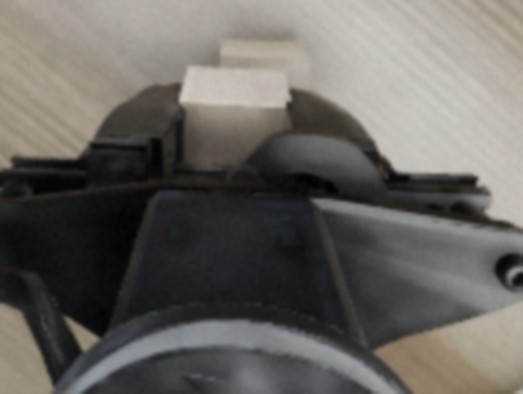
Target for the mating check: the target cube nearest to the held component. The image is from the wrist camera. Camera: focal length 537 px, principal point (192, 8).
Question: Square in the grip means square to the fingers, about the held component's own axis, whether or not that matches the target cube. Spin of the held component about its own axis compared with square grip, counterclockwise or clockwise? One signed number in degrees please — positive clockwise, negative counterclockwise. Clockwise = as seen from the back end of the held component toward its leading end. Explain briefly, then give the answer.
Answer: Across its leading end, its midline runs from (187, 111) to (281, 115)
Square in the fingers, that would run from (187, 111) to (281, 114)
So it's rolled about 1° clockwise
=> 1
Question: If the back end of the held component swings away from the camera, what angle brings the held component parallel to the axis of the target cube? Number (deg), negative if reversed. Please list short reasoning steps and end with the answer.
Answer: Leading end at (233, 113)
20 mm back along its center line: (233, 142)
If it were straight, that would be at (234, 136)
The difference has a component of 5.9 px away from the camera
At about 3.62 px/mm, that's 5.9 / 3.62 = 1.6 mm
Its back end leans asin(1.6 / 20) = 5° that way, so its leading end points toward the camera
=> -5
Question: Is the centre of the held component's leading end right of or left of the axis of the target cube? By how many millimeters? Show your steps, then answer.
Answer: Leading end at (233, 113), target cube at (263, 101)
Gap along the axis ≈ 7.1 mm
Pushed straight on, it lands at (233, 106)
Its miss has a component of 30.6 px left
Scale that way ≈ 3.18 px/mm
Offset = 30.6 / 3.18 = 9.6 mm
=> Left, 9.6 mm
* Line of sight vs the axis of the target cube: 17°
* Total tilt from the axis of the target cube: 5°
